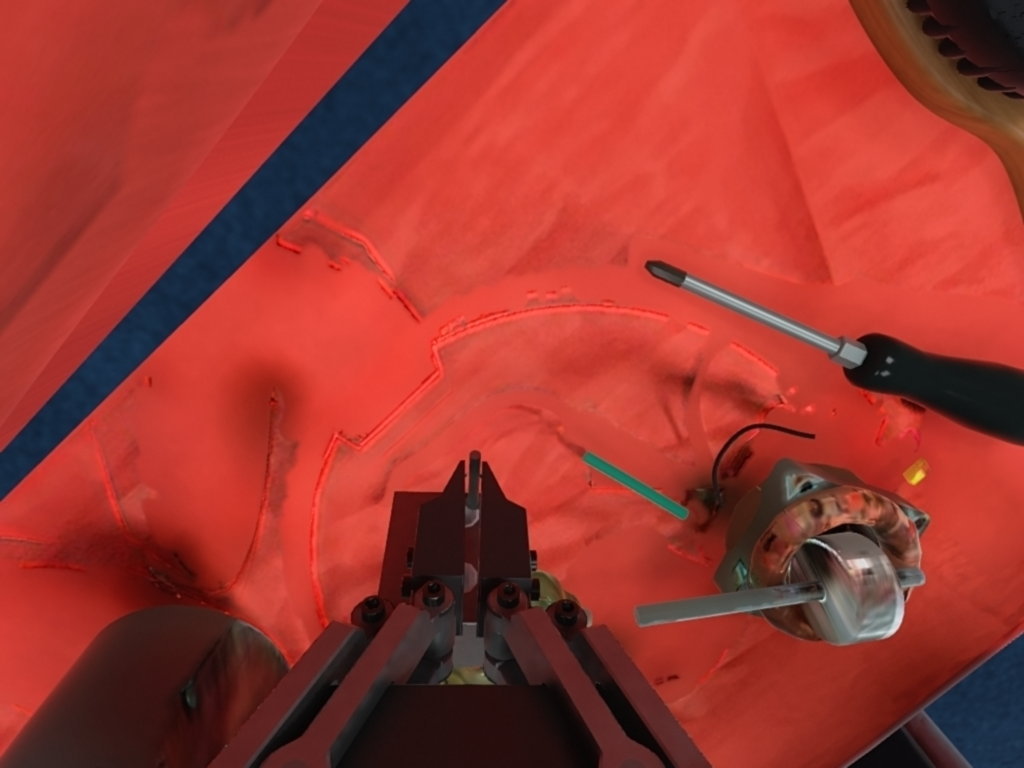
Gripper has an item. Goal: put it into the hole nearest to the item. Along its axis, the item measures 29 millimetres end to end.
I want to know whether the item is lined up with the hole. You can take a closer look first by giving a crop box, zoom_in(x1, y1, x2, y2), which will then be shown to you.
zoom_in(400, 430, 520, 550)
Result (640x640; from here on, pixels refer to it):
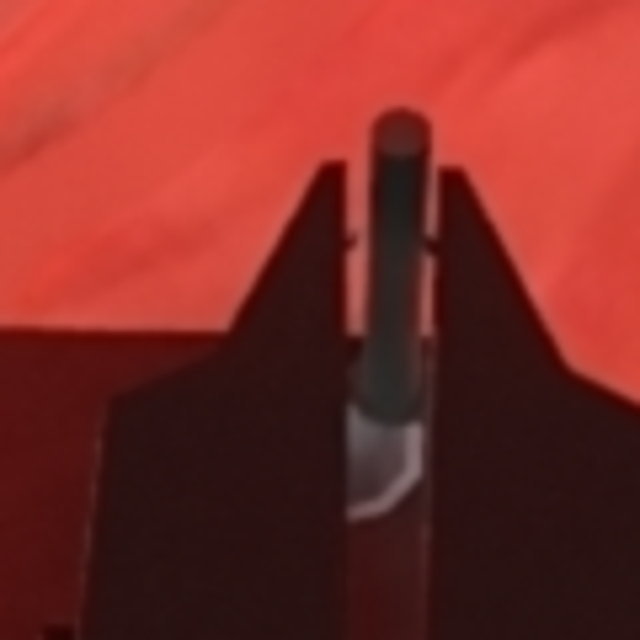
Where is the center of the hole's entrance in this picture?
(337, 449)
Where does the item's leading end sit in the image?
(389, 404)
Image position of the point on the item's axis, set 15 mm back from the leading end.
(395, 268)
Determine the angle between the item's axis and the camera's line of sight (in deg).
34.8°
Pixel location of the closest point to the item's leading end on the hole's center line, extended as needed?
(337, 429)
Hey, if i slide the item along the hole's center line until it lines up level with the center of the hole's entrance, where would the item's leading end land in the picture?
(388, 424)
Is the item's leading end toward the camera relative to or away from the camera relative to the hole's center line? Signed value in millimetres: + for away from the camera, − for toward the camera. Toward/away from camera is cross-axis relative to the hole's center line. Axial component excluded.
2.0
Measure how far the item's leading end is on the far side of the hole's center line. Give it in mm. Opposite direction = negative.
2.0
